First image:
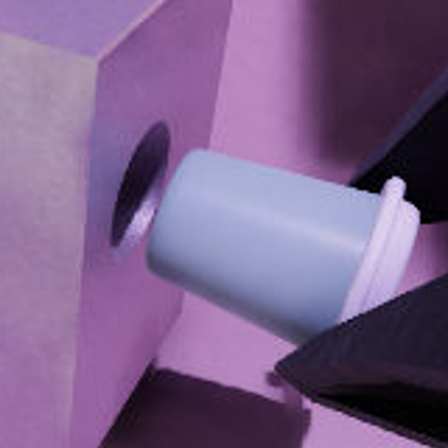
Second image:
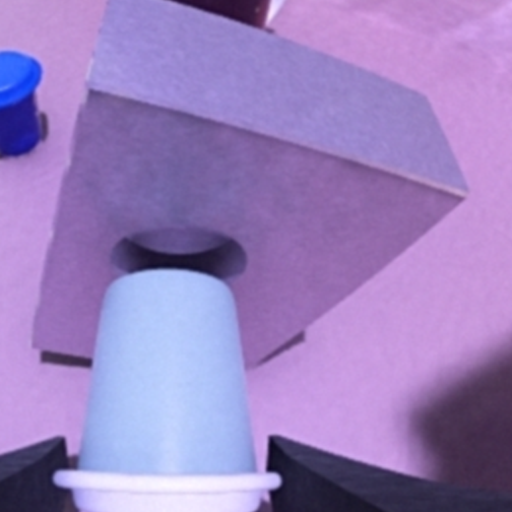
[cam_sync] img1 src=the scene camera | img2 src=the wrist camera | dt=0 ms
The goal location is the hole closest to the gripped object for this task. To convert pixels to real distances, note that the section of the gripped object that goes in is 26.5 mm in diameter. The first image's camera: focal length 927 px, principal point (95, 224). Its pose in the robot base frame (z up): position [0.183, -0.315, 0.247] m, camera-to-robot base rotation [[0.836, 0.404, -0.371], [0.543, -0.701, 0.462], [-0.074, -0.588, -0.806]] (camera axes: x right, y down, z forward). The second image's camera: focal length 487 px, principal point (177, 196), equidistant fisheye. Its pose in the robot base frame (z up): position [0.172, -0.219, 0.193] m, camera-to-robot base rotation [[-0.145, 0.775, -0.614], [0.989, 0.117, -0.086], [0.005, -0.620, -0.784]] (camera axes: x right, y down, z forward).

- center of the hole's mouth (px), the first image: (141, 191)
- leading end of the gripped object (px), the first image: (168, 209)
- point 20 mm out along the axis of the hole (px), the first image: (242, 224)
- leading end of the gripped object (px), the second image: (169, 292)
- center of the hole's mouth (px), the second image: (178, 264)
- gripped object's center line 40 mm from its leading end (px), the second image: (166, 505)
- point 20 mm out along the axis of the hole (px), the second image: (176, 359)
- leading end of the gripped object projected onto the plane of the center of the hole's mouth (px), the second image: (169, 264)
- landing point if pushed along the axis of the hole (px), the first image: (137, 199)
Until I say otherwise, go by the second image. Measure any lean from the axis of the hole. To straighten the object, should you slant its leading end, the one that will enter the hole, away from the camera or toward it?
away
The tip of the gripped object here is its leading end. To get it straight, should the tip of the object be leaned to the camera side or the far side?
Lean it 5° to the far side.
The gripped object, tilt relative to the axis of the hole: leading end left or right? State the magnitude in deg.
left, 1°
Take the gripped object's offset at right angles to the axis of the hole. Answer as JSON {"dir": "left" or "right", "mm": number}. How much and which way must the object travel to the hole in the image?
{"dir": "right", "mm": 1.7}
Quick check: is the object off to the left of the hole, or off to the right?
It's off to the left.
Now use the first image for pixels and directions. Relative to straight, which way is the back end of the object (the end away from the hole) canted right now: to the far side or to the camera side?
Far side
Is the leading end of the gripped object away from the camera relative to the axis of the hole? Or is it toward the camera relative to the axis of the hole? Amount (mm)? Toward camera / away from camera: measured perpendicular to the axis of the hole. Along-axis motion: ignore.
toward, 0.7 mm
